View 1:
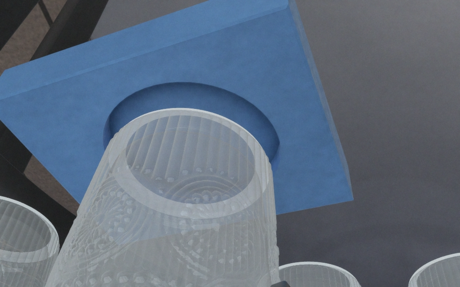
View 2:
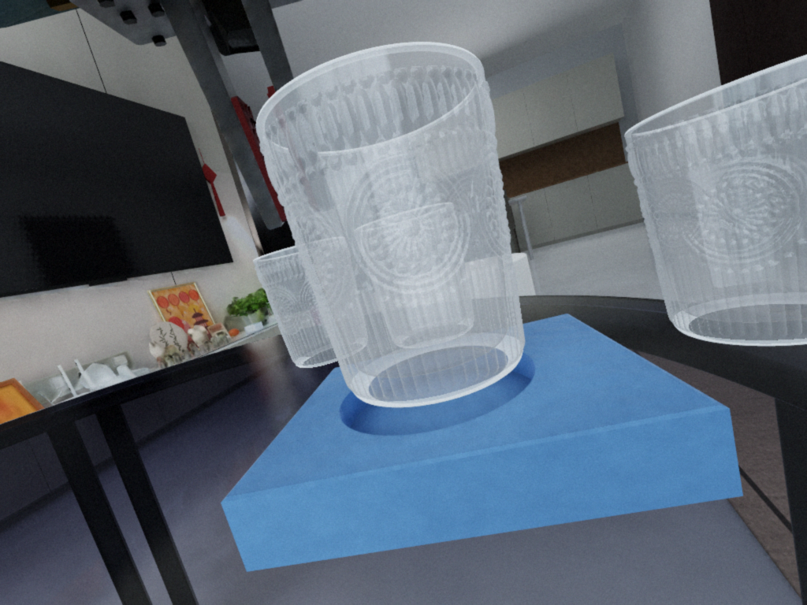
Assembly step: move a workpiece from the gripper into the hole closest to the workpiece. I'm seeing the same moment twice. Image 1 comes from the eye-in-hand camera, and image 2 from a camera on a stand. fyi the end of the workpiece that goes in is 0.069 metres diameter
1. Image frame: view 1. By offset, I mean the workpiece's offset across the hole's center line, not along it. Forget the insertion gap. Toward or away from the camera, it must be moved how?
Toward the camera
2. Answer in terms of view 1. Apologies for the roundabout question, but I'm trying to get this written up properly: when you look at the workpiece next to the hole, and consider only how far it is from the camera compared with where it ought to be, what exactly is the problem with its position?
It's too far from the camera
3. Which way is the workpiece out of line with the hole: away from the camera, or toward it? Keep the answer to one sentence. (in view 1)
It is out of line away from the camera.
